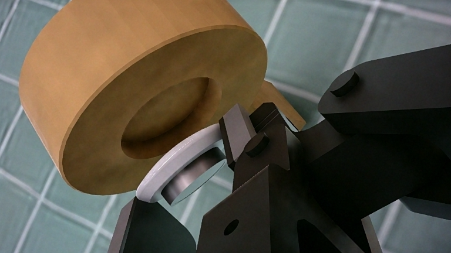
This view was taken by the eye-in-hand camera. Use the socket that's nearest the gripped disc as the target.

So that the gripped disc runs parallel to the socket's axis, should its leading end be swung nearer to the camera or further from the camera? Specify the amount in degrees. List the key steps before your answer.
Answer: If it were straight, the gripped disc would be seen about 65° from end-on
It's seen about 78° from end-on
Its tail end leans 78 - 65 = 13° further from the camera, so its leading end points nearer to the camera
So: further, 13°
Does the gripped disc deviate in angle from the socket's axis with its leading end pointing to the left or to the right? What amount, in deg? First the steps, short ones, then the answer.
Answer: Leading end at x=173, y=151
10 mm back along its center line: x=197, y=180
If it were straight, that would be at x=194, y=180
The difference has a component of 2.6 px to the right
At about 3.91 px/mm, that's 2.6 / 3.91 = 0.7 mm
Its tail end leans asin(0.7 / 10) = 4° that way, so its leading end points to the left
So: left, 4°
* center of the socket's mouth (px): x=173, y=120
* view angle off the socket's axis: 62°
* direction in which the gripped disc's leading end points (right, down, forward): [-0.64, -0.75, 0.17]
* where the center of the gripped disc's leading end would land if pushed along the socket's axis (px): x=158, y=129
